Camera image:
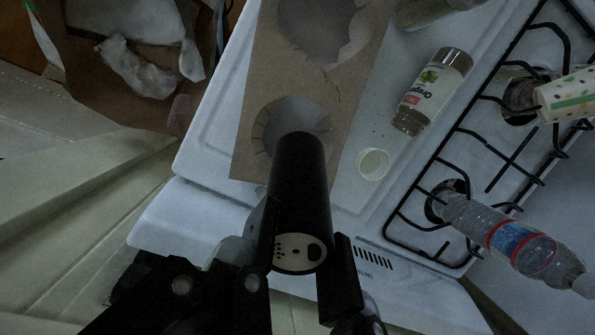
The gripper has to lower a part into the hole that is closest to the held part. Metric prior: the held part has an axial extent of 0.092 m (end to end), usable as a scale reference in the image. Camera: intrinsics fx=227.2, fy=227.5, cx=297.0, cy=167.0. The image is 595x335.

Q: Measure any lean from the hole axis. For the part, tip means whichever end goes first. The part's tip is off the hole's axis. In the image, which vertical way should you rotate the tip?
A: Down

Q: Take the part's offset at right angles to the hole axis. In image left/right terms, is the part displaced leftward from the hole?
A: Yes

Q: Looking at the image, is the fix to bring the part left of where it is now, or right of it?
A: The fix is to bring it right.

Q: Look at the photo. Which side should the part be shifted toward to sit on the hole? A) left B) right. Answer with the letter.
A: B

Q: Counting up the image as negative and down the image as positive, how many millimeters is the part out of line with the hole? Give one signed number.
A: +2.9 mm

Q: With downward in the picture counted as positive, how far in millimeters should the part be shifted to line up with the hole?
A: -2.9 mm

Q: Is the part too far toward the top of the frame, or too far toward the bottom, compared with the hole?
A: Too far toward the bottom

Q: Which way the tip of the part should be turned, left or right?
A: It should be turned to the left.

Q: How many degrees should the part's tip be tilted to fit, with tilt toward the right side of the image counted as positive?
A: -10°

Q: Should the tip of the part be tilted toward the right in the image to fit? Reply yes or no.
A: no
